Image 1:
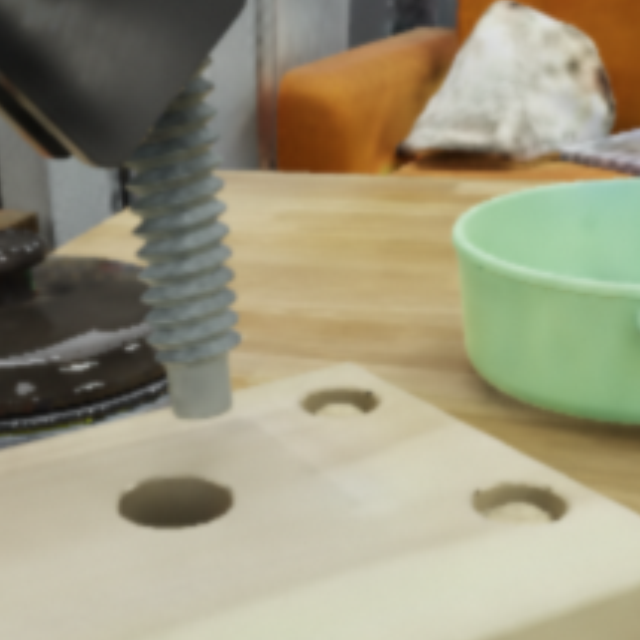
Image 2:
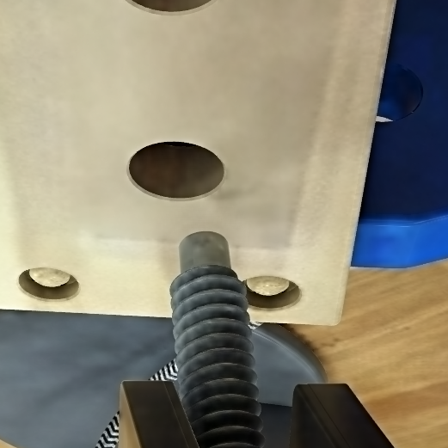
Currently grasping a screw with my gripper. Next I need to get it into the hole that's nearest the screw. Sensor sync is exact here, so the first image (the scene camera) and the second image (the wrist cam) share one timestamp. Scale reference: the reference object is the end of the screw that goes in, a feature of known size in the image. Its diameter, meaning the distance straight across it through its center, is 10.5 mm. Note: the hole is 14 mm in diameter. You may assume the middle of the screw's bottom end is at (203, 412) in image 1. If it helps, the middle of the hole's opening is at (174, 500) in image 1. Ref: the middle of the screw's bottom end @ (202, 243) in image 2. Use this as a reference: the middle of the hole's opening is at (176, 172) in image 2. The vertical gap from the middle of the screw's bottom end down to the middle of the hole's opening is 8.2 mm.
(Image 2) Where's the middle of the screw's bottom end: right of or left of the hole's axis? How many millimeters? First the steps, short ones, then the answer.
Leading end at (202, 243), hole at (176, 172)
Gap along the axis ≈ 8.2 mm
Pushed straight in, it lands at (206, 199)
Its miss has a component of 31.9 px right
Scale that way ≈ 6.71 px/mm
Offset = 31.9 / 6.71 = 4.8 mm
So: Right, 4.8 mm
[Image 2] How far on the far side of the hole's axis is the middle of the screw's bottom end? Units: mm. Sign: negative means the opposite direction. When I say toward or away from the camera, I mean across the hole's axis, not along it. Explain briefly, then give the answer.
Image 2: leading end at (202, 243), hole at (176, 172)
Image 1: leading end at (203, 412), hole at (174, 500)
Let g be the gap along the axis, d the offset away from image 2's camera, and s the offset to the right in image 2
s ≈ 4.7 mm
In image 2 it looks 10.3 mm out along the axis: 0.8 g + 0.6 d - 0.01 s = 10.3
In image 1 it looks 4.0 mm across the axis (right is positive): 0.93 d - 0.37 s = 4.0
Solving: g = 8.3 mm, d = 6.2 mm
So: 6.2
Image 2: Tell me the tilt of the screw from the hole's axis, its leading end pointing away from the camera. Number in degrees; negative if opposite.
2
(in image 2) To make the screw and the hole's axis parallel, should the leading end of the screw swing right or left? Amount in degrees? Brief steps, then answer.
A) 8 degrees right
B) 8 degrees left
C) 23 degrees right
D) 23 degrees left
Leading end at (202, 243)
30 mm back along its center line: (221, 423)
If it were straight, that would be at (189, 425)
The difference has a component of 31.8 px right
At about 7.36 px/mm, that's 31.8 / 7.36 = 4.3 mm
Its back end leans asin(4.3 / 30) = 8° that way, so its leading end points left
So: A
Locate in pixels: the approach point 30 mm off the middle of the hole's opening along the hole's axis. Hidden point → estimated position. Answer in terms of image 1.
(160, 243)
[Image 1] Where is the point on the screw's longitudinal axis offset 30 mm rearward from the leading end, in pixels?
(169, 142)
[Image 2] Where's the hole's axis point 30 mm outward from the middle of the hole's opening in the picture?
(160, 348)
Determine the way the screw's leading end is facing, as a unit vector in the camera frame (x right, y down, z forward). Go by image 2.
[-0.02, -0.85, 0.53]
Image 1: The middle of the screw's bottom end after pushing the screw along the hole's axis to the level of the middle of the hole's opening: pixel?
(205, 474)
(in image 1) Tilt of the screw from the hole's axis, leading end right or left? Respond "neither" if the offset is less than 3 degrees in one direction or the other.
Right
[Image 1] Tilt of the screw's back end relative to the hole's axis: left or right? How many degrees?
Left, 5 degrees
